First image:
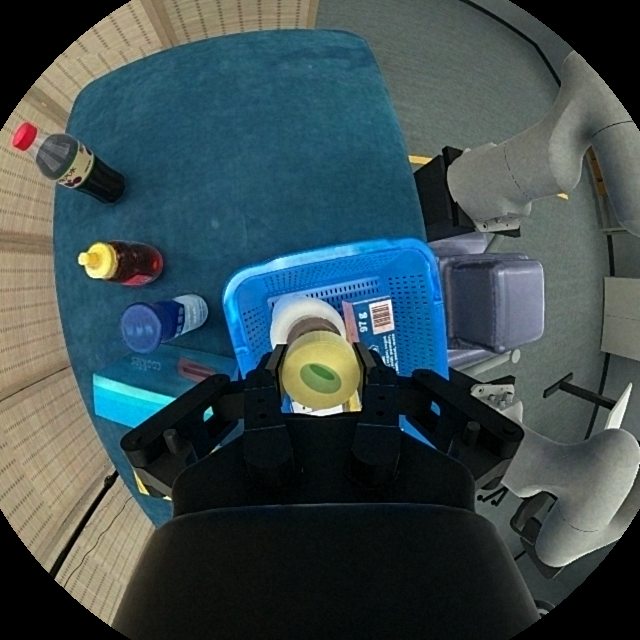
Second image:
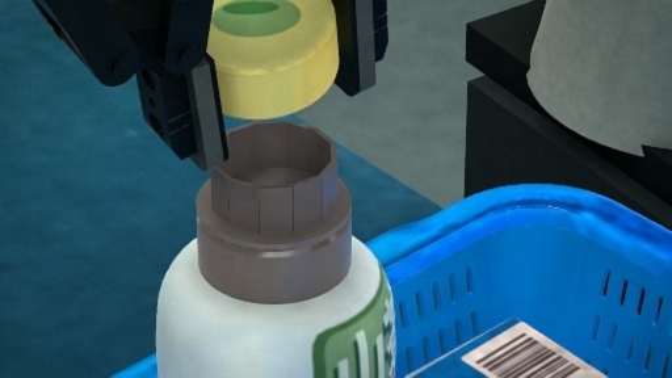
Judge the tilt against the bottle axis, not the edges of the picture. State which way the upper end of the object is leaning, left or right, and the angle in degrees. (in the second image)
Left, 4 degrees

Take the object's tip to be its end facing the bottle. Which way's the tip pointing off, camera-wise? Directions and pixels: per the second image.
Away from the camera.

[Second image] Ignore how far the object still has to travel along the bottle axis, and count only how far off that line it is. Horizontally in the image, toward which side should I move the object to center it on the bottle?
The right.

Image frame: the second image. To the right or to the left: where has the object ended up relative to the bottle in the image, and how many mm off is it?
To the left, 2.7 mm

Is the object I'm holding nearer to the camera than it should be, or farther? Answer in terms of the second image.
It's nearer than it should be.

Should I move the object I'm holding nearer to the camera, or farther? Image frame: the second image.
I should move it farther.
